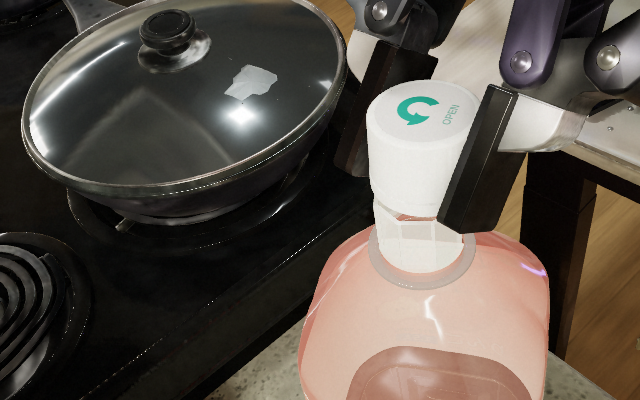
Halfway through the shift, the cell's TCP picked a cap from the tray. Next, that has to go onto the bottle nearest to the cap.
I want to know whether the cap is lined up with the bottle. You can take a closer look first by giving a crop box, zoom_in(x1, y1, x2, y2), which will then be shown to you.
zoom_in(310, 100, 520, 310)
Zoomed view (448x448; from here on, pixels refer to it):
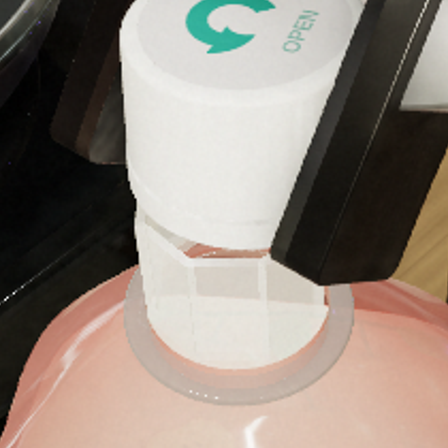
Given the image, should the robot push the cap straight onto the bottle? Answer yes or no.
No. Tilt the cap's tail end 4° toward the viewer, pivoting on its lower end. Move the cap 2.6 mm to the left and 1.3 mm toward the viewer. Then push it straight on.
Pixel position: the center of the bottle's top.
(228, 196)
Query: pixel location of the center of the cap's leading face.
(247, 165)
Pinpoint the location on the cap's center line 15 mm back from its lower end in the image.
(245, 75)
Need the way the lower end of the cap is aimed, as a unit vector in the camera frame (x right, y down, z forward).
[0.12, 0.73, 0.68]
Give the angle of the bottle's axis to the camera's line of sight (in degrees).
43
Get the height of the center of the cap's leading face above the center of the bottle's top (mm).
4.3
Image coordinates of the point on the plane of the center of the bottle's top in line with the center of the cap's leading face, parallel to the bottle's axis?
(248, 188)
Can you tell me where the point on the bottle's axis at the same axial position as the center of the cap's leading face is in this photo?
(227, 174)
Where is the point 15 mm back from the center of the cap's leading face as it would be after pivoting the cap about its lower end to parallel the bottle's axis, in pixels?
(242, 80)
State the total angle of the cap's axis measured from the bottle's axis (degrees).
4
